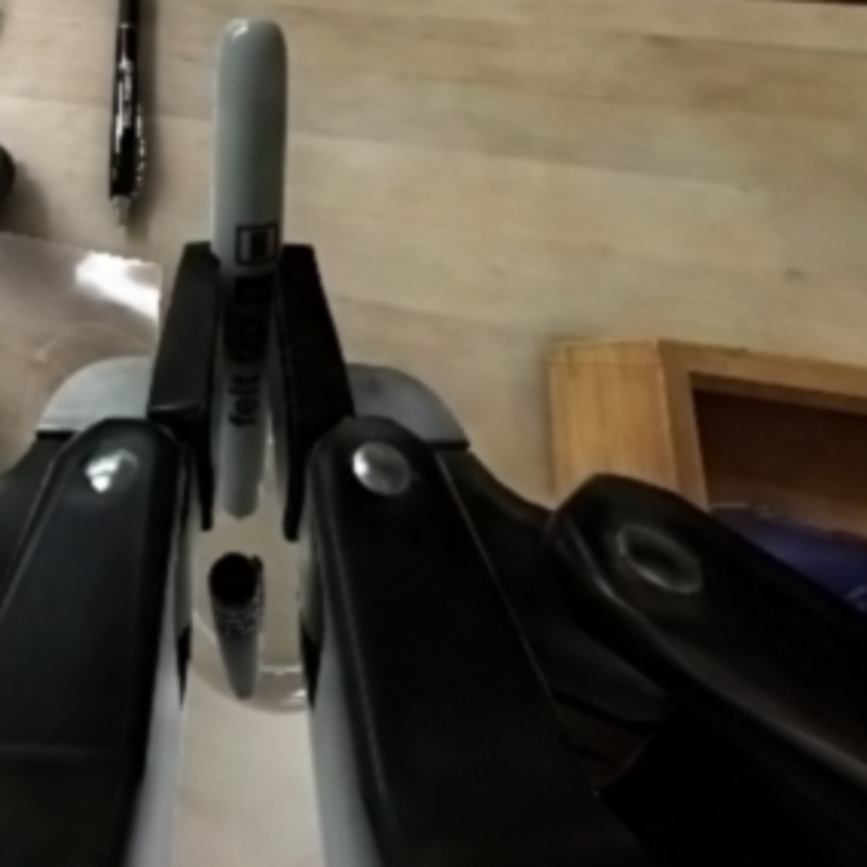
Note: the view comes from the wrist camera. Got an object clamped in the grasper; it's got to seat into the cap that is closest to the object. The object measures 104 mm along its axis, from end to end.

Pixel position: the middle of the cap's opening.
[232, 578]
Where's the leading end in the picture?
[239, 517]
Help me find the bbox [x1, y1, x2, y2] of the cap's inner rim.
[211, 554, 254, 605]
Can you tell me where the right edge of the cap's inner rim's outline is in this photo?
[254, 575]
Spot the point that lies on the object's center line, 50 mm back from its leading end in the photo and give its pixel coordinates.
[244, 335]
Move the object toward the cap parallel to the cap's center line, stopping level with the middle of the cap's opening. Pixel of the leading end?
[245, 588]
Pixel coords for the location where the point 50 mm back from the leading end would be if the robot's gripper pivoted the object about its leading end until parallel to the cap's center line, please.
[223, 338]
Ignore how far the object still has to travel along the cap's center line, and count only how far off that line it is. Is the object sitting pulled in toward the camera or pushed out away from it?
Pulled in toward the camera, 2.4 mm.
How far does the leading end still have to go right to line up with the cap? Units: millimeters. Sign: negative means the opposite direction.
-2.8
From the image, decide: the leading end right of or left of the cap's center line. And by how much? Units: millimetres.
Right, 2.8 mm
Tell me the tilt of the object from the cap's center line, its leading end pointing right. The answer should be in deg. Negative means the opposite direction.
-4
